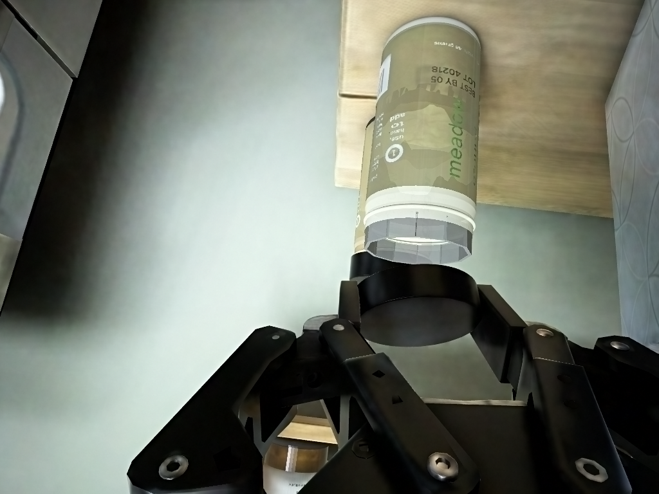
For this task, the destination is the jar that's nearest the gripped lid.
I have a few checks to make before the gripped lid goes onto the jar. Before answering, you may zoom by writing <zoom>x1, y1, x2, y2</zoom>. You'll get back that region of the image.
<zoom>320, 190, 540, 410</zoom>
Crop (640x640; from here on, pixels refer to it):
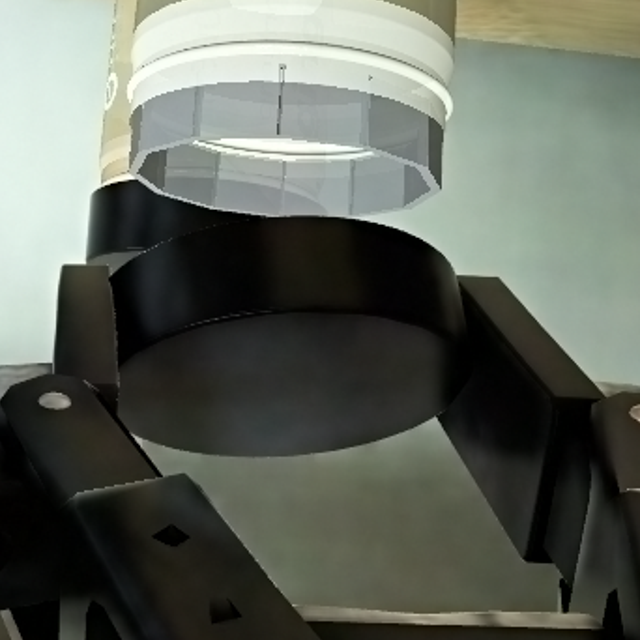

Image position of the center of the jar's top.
(279,181)

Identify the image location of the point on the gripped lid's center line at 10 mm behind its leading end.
(279,372)

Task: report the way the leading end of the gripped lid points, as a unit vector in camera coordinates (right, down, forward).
[0.01, -0.82, 0.57]

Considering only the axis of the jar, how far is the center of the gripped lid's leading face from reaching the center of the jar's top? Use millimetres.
18.6 mm

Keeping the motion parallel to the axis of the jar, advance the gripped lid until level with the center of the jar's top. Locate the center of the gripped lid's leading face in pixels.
(279,182)

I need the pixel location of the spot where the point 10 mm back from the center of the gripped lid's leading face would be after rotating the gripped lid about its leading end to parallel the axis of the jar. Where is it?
(266,378)

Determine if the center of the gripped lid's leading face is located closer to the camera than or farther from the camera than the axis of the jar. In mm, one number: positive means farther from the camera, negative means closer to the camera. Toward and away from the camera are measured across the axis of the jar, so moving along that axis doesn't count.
0.5

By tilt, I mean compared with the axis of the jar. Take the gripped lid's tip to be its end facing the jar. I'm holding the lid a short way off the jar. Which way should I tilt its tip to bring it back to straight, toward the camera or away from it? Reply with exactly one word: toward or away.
toward

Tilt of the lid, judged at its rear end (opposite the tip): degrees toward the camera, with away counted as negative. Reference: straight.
18°

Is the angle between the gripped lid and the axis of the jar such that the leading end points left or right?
left

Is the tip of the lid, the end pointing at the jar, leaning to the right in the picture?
No
